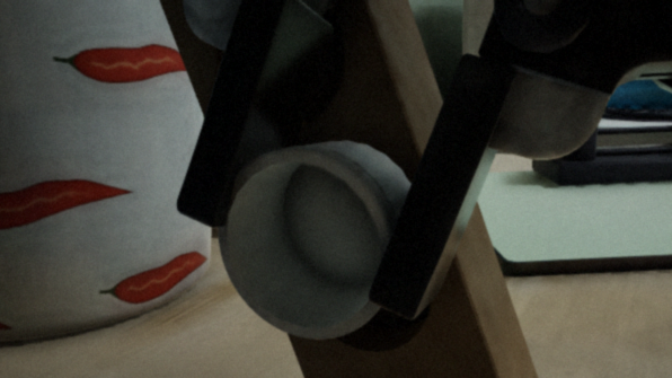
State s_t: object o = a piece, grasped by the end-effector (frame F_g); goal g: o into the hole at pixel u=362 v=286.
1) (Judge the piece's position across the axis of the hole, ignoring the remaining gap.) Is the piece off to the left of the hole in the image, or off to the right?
It's off to the right.
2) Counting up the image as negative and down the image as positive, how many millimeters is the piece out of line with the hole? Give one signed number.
-20 mm
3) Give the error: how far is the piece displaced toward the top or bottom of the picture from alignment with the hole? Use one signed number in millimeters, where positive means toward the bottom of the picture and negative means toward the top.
-20 mm
